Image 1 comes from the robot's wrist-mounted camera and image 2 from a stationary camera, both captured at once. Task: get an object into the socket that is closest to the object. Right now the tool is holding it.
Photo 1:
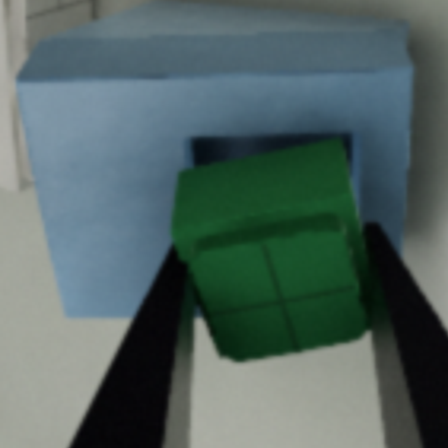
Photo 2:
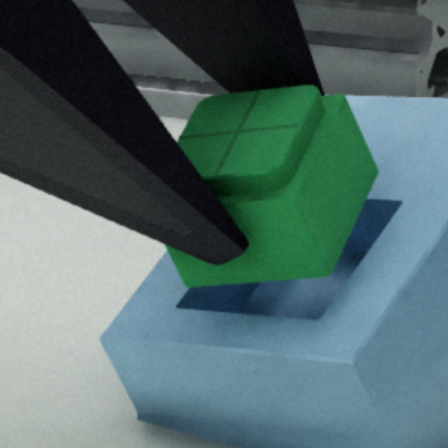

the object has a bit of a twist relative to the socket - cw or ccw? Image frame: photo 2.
ccw
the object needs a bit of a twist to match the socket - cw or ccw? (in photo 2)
cw
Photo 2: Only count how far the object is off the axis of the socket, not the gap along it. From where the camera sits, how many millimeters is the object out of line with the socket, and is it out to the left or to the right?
1 mm, to the right
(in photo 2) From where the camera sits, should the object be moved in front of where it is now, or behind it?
behind
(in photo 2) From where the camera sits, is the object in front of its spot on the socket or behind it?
in front
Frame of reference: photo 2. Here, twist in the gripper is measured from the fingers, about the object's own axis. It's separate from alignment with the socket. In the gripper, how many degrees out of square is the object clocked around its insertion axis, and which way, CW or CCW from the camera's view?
13° CCW
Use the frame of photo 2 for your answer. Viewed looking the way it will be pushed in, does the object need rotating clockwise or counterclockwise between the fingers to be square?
clockwise
